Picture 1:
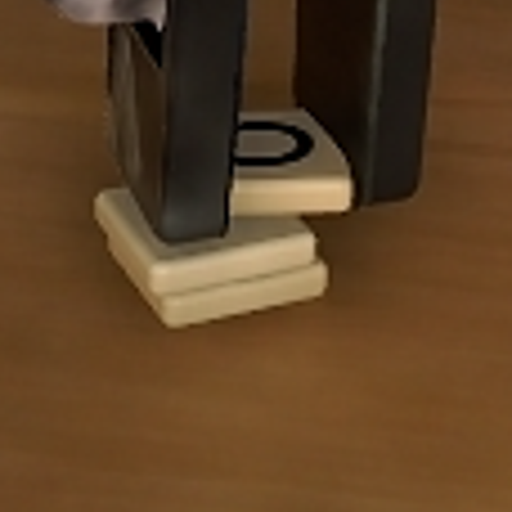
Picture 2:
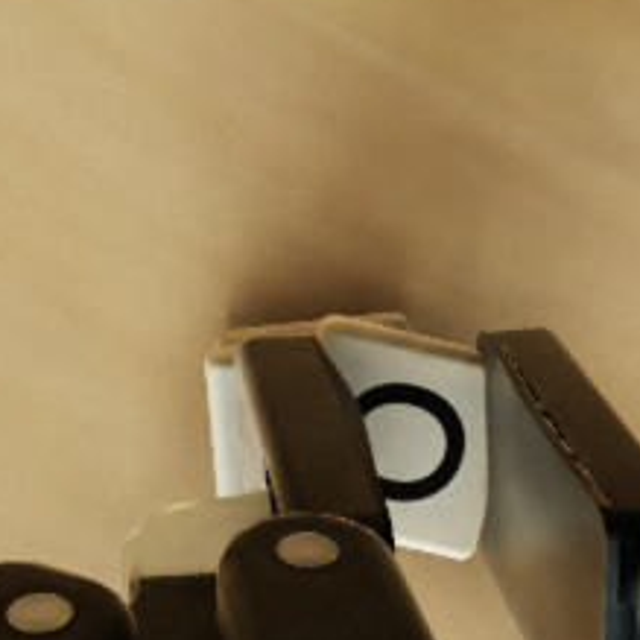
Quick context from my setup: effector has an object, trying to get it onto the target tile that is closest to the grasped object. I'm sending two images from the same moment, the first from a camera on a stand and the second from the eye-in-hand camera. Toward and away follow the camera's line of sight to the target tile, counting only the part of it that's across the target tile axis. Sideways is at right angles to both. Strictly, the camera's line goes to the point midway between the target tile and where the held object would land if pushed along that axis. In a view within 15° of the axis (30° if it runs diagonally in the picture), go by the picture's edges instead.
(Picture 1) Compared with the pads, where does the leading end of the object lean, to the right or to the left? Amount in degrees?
Can't tell exactly from this view: probably between 18° left and 11° right. I'd look again from closer, or from another side.
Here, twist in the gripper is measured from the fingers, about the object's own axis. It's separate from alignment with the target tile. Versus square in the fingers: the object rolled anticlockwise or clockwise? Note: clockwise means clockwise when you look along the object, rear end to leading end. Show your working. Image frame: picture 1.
Across its leading end, its midline runs from (172, 180) to (345, 175)
Square in the fingers, that would run from (176, 191) to (340, 165)
So it's rolled about 16° clockwise
Answer: Clockwise
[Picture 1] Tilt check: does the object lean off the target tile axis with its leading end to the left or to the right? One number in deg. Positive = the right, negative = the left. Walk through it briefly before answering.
Leading end at (259, 177)
10 mm back along its center line: (260, 94)
If it were straight, that would be at (261, 95)
The difference has a component of 1.5 px to the left
At about 9.39 px/mm, that's 1.5 / 9.39 = 0.2 mm
Its rear end leans asin(0.2 / 10) = 1° that way, so its leading end points to the right
Answer: 1
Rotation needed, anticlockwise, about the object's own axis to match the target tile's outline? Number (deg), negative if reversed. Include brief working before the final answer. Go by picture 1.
Across its leading end, its midline runs from (172, 180) to (345, 175)
Matched to the target tile, that would run from (178, 193) to (338, 162)
So it's rolled about 20° clockwise
Answer: 20
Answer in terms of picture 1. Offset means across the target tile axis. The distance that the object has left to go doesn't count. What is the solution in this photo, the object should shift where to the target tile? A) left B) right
A
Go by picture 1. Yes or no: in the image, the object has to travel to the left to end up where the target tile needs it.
Yes
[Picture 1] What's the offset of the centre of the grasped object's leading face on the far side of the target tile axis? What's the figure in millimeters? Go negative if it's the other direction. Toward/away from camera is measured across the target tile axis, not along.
4.0
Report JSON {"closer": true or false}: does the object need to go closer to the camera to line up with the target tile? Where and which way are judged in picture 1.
{"closer": true}
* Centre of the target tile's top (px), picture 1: (205, 210)
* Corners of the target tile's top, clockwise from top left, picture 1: (91, 187), (252, 157), (321, 235), (153, 268)
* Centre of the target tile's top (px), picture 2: (316, 446)
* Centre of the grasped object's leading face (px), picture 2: (392, 429)
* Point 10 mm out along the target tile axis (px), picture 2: (335, 484)
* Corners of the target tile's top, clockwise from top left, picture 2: (206, 358), (408, 336), (424, 532), (225, 554)
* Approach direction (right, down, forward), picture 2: [-0.04, -0.09, 1.00]
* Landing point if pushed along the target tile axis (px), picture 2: (387, 422)
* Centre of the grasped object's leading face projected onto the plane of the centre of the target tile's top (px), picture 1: (259, 193)
